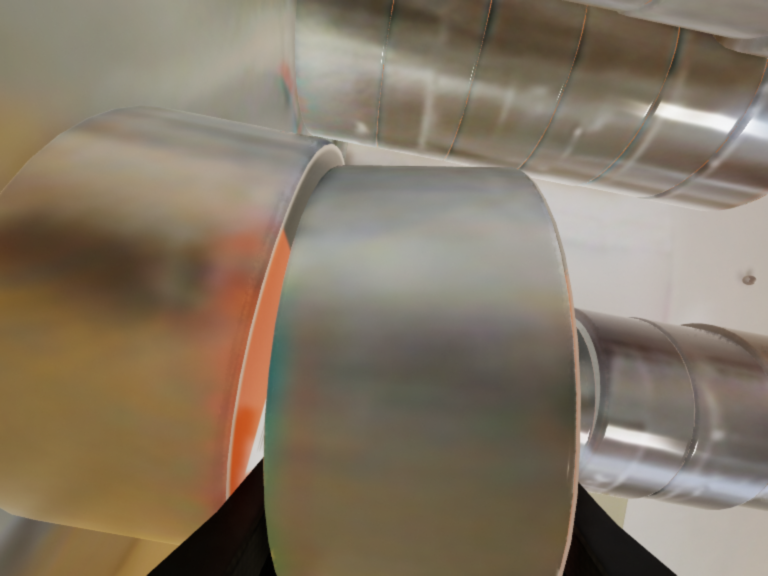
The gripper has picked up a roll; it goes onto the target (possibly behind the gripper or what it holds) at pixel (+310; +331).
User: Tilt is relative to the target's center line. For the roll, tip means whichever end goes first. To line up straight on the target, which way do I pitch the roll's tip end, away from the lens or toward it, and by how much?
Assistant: Toward the lens, 8°
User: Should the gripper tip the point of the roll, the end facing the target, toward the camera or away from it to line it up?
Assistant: Toward the camera
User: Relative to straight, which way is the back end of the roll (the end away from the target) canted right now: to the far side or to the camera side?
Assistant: Camera side
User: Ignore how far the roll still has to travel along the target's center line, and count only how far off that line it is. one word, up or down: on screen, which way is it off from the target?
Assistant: down
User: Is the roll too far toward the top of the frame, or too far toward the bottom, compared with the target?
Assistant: Too far toward the bottom
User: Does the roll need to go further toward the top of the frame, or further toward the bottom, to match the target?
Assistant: Further toward the top
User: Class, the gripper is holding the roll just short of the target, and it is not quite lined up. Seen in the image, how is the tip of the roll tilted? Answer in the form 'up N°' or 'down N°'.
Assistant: down 7°
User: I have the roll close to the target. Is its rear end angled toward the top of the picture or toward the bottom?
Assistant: Top
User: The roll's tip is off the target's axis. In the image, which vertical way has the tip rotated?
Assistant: Down
